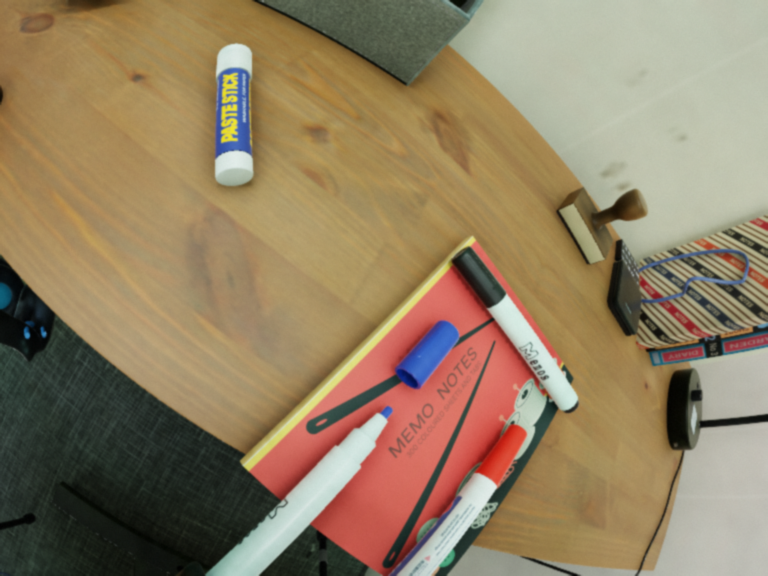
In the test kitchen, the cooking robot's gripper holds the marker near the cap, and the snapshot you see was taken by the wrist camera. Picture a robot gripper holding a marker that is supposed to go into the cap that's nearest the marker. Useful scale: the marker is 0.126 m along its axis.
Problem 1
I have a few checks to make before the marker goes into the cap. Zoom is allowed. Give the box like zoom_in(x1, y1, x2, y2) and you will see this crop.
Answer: zoom_in(340, 350, 470, 480)
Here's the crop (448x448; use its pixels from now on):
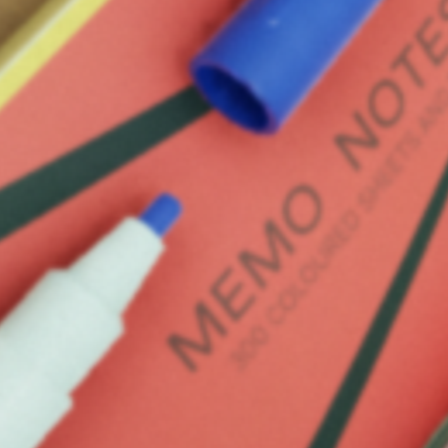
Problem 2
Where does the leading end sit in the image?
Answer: (174, 199)
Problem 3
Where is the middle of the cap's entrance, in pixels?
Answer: (232, 97)
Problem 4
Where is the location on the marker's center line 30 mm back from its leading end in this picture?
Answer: (22, 371)
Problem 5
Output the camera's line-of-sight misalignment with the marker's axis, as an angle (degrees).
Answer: 73°
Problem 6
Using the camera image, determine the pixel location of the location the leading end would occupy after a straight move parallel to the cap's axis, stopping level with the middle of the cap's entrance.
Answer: (246, 116)
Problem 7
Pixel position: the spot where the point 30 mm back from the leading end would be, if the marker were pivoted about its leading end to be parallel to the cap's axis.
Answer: (19, 369)
